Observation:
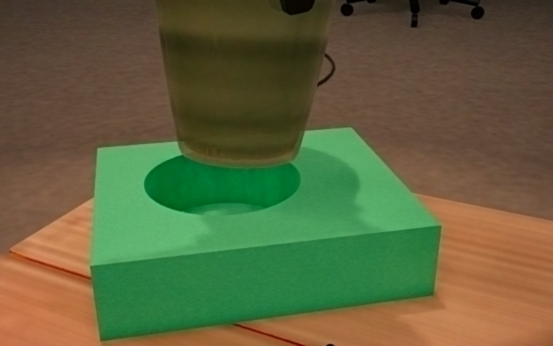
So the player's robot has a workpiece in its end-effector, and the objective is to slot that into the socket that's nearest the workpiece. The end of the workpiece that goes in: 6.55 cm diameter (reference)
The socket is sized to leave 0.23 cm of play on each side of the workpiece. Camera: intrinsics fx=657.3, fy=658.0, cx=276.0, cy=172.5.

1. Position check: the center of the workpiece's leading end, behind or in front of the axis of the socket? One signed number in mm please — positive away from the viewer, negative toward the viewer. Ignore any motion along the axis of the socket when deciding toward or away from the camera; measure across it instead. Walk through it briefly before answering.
Leading end at [238, 154], socket at [223, 178]
Gap along the axis ≈ 8.1 mm
Pushed straight in, it lands at [239, 170]
Its miss has a component of 7.5 px away from the viewer
Scale that way ≈ 0.92 px/mm
Offset = 7.5 / 0.92 = 8.2 mm
Answer: +8.2
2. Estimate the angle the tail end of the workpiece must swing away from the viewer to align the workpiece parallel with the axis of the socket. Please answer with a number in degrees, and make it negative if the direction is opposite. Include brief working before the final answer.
If it were straight, the workpiece would be seen about 67° from end-on
It's seen about 76° from end-on
Its tail end leans 76 - 67 = 9° away from the viewer, so its leading end points toward the viewer
Answer: -9
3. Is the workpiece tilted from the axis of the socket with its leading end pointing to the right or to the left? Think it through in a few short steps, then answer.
Leading end at [238, 154]
50 mm back along its center line: [243, 42]
If it were straight, that would be at [235, 45]
The difference has a component of 8.2 px to the right
At about 2.33 px/mm, that's 8.2 / 2.33 = 3.5 mm
Its tail end leans asin(3.5 / 50) = 4° that way, so its leading end points to the left
Answer: Left
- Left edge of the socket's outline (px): [144, 181]
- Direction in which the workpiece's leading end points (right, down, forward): [-0.06, 0.96, 0.27]
